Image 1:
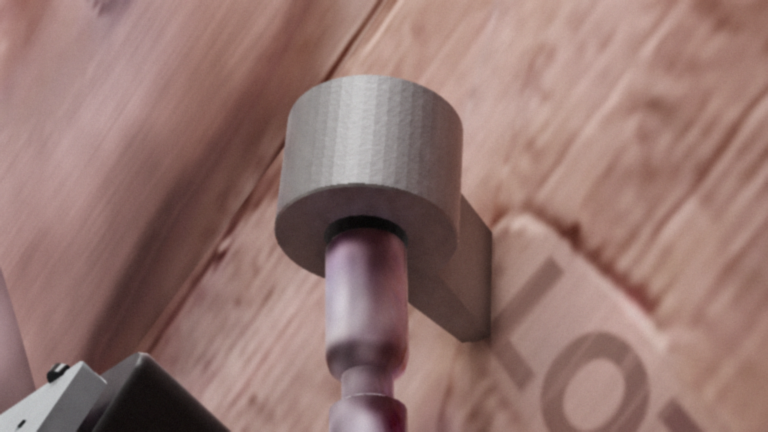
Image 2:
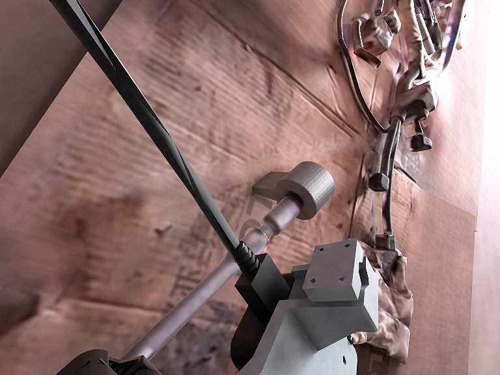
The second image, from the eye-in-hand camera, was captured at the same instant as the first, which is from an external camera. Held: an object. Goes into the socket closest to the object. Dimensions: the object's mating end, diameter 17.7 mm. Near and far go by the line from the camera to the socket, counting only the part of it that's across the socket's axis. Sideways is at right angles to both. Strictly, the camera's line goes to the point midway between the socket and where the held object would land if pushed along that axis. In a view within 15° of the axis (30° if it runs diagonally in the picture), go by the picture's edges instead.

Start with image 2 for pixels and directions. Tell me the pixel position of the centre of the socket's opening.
x=294, y=200

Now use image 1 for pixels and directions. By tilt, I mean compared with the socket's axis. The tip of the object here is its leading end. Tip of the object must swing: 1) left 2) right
2

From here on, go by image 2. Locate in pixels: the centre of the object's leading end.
x=293, y=204

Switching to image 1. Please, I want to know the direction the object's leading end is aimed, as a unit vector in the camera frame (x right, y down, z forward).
[-0.01, -0.84, 0.54]

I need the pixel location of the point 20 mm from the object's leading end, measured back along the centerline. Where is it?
x=366, y=328

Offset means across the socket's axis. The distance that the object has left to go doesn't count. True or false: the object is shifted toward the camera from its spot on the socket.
True

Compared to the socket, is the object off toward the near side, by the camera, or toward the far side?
Toward the near side, 1.8 mm.

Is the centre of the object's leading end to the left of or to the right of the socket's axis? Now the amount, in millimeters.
Right, 0.1 mm

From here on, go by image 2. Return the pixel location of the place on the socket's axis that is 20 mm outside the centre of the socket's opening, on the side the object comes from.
x=279, y=214

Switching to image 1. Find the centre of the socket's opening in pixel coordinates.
x=366, y=239

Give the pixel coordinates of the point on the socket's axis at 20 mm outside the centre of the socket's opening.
x=359, y=316

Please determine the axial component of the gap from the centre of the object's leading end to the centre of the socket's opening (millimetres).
3.5 mm

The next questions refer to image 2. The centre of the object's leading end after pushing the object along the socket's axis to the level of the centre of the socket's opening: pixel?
x=295, y=201

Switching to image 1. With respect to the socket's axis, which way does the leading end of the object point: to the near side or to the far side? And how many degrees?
Near side, 1.1 degrees

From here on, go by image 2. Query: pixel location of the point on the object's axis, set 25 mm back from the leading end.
x=273, y=223

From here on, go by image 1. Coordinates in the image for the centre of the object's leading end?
x=365, y=247

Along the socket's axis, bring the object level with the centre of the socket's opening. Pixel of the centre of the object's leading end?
x=367, y=234

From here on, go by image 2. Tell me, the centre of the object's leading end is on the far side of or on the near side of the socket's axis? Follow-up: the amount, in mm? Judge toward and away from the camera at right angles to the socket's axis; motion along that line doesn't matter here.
Near side, 0.2 mm

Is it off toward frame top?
No

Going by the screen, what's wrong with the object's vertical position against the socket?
It's low
